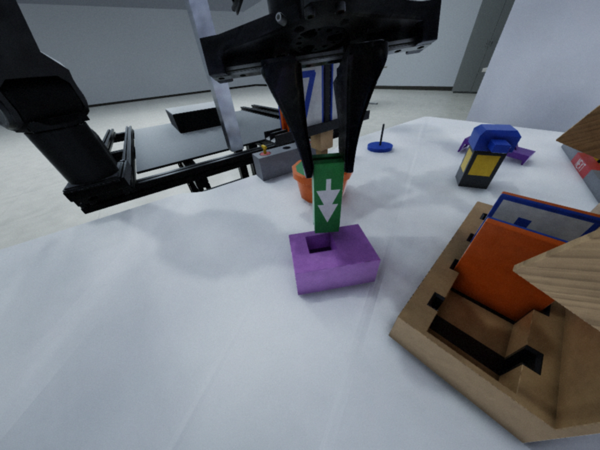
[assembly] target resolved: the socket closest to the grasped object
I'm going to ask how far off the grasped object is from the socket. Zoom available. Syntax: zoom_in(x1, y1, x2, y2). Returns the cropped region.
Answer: zoom_in(240, 130, 410, 300)
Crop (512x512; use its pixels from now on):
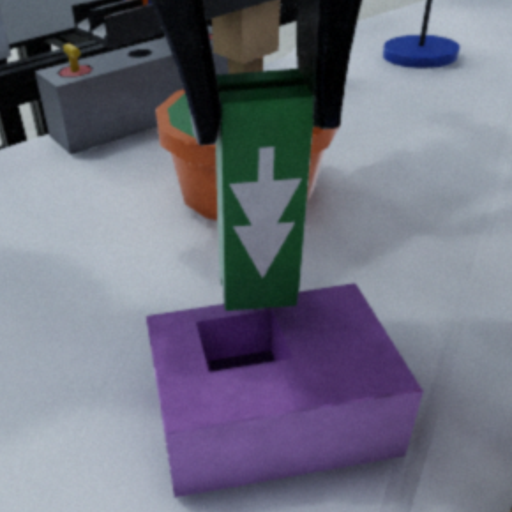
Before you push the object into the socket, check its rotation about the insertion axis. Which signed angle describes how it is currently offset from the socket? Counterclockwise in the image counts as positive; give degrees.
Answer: -6°
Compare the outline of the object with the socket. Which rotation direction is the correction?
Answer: Counterclockwise
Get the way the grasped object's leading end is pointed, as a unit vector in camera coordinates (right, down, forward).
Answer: [0.06, 0.77, 0.63]
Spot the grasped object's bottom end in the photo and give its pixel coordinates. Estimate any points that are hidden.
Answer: (257, 290)
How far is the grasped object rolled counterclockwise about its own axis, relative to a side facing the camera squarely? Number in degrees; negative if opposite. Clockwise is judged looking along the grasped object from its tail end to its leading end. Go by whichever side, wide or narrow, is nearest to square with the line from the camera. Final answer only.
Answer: 9
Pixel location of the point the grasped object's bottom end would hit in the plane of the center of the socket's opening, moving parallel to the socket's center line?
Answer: (256, 304)
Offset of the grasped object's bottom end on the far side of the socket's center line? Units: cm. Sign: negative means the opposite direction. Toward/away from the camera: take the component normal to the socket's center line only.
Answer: 1.71
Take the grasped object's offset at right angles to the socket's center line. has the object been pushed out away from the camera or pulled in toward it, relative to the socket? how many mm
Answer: pushed out away from the camera, 17.1 mm
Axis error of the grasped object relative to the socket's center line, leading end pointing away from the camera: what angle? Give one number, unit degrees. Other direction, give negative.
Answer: 0
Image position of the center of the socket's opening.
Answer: (242, 339)
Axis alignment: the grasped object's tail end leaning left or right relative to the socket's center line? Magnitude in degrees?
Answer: right, 1 deg
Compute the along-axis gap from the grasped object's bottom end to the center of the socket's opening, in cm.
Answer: 0.65 cm
